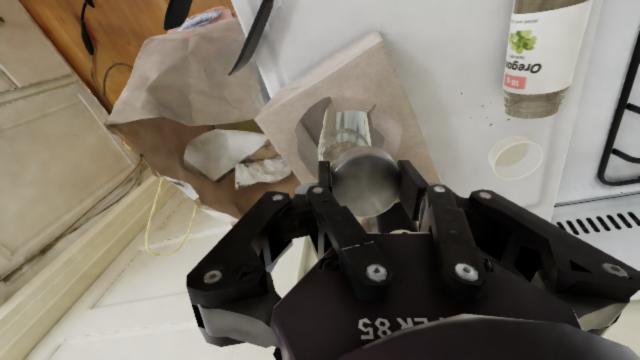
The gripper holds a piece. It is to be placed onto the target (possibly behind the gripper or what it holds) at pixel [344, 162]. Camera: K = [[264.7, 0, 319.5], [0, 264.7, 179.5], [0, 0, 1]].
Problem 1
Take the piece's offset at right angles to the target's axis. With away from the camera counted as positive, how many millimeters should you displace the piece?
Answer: 5 mm

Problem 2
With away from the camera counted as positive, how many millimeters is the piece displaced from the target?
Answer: -5 mm

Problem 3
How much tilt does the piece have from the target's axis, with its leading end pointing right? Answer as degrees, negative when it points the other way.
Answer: -7

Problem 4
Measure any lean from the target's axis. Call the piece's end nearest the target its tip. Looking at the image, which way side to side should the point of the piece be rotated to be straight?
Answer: Right

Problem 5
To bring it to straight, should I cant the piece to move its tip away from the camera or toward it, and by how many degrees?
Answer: Tip toward the camera, 8°

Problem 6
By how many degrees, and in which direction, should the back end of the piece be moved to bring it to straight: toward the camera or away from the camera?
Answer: 8°, away from the camera

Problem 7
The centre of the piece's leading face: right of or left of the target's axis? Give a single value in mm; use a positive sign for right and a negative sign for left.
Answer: 12

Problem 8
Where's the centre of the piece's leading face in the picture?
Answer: (362, 178)

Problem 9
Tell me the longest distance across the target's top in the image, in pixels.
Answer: 52 px

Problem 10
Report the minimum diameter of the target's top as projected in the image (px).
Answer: 44 px

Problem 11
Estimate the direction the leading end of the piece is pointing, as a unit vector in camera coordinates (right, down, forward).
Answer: [-0.02, -0.44, 0.90]

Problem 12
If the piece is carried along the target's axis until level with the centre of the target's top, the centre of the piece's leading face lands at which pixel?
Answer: (360, 155)

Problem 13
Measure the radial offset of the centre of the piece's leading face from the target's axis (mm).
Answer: 14 mm
